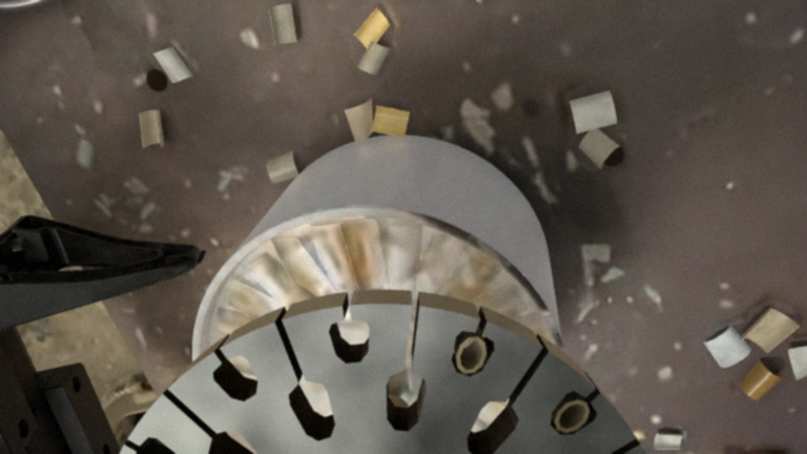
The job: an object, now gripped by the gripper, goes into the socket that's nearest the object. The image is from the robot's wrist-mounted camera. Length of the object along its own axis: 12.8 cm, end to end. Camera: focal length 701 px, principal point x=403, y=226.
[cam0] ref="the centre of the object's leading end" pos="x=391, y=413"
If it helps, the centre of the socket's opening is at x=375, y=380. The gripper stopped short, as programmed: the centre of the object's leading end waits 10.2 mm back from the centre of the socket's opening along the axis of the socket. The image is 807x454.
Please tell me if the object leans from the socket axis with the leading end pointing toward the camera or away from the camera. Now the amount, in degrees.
Away, 16 degrees

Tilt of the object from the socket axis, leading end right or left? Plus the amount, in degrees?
Left, 4 degrees

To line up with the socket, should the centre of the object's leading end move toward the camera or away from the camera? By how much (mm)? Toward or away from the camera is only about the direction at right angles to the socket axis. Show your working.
Leading end at x=391, y=413, socket at x=375, y=380
Gap along the axis ≈ 10.2 mm
Pushed straight in, it lands at x=395, y=395
Its miss has a component of 9.4 px away from the camera
Scale that way ≈ 2.32 px/mm
Offset = 9.4 / 2.32 = 4.1 mm
Answer: Toward, 4.1 mm
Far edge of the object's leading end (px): x=387, y=431
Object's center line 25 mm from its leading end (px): x=389, y=447
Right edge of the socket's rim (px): x=410, y=389
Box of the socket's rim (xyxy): [340, 349, 410, 409]
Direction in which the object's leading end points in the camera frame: [0.00, -0.15, 0.99]
